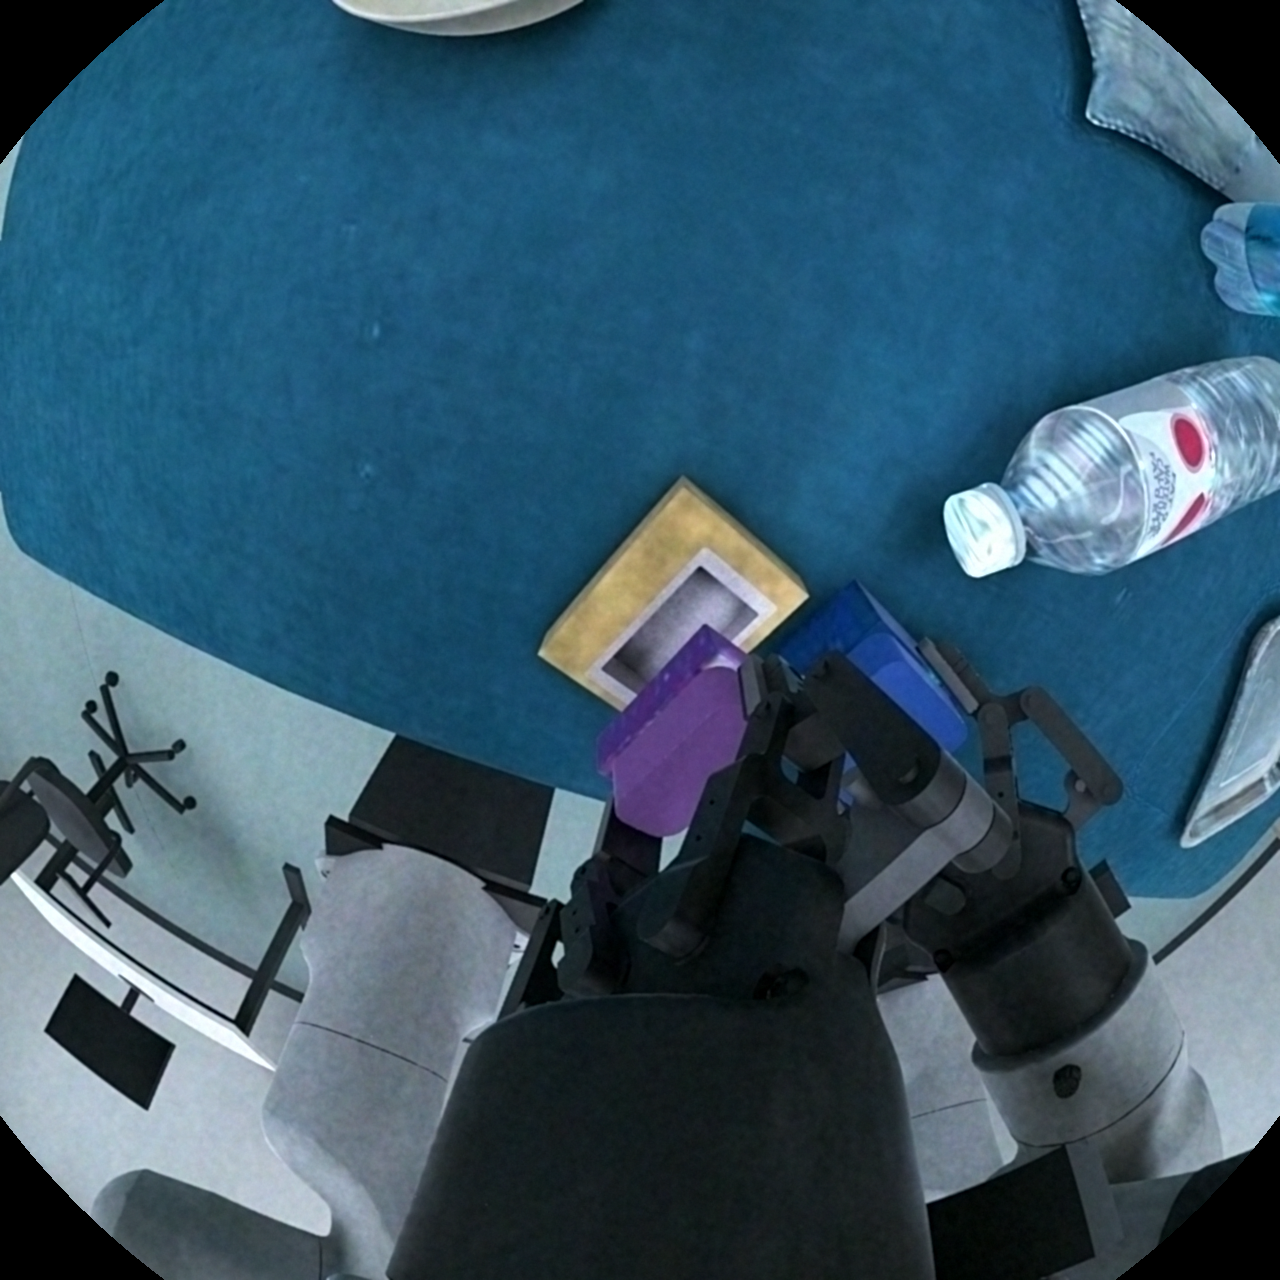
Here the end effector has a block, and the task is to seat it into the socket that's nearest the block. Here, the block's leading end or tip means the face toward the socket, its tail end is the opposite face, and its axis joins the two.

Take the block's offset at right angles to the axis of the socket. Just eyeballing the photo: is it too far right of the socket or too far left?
It's too far right.
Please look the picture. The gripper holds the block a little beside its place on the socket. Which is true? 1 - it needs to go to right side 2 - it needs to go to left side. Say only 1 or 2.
2
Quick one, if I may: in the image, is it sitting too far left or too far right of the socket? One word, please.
right
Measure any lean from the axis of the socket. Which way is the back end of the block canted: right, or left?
It's canted right.
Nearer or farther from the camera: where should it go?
nearer
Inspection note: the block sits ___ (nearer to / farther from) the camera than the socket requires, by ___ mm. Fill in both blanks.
Farther from, 8 mm
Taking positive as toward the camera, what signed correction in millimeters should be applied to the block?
+8 mm
